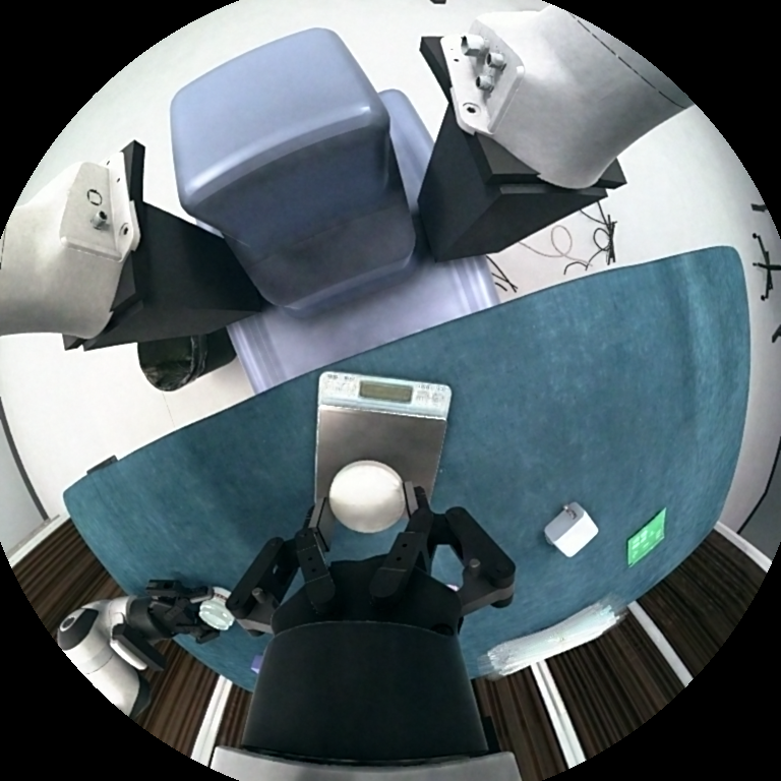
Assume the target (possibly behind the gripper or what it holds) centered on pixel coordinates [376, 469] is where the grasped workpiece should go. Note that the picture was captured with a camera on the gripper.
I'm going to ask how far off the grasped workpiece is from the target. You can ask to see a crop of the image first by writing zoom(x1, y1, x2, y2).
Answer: zoom(210, 360, 490, 640)
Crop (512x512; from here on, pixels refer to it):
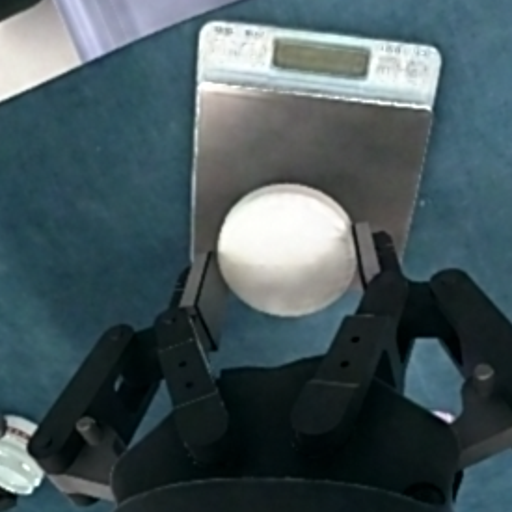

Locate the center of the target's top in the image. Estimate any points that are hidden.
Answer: (304, 200)

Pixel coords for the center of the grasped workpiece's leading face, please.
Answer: (288, 247)

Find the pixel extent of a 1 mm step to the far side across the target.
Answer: 1.9

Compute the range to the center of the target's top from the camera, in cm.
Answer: 24.0 cm

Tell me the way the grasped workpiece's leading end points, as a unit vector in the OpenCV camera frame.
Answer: [-0.01, -0.08, 1.00]

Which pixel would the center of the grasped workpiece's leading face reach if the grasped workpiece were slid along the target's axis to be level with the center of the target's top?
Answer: (290, 212)

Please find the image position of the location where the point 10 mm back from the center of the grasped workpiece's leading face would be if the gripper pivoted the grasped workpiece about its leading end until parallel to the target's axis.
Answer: (287, 261)

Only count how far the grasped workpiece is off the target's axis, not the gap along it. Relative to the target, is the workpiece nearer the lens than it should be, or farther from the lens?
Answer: Farther

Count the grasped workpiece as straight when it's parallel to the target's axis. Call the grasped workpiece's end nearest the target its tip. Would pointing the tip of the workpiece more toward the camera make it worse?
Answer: No

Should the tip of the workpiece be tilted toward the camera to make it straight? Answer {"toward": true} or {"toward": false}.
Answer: {"toward": true}

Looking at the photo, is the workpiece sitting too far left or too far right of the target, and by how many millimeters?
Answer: Too far left, 6.0 mm

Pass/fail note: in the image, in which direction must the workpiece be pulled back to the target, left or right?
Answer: Right
